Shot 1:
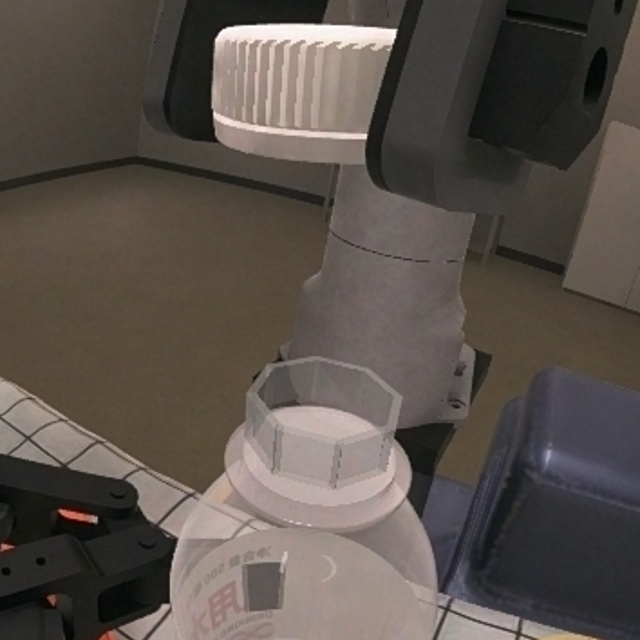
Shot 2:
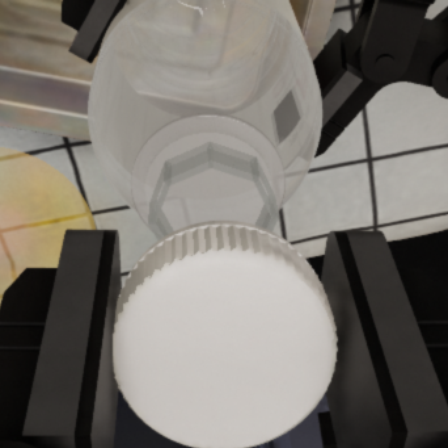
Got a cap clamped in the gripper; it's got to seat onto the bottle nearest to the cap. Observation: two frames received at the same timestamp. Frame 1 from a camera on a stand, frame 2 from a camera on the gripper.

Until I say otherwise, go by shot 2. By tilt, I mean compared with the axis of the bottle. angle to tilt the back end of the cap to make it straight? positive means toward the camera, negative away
-10.6°

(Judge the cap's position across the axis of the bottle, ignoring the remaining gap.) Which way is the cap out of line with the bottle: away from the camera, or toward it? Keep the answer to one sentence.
It is out of line toward the camera.

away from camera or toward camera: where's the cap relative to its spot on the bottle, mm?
toward camera, 7 mm
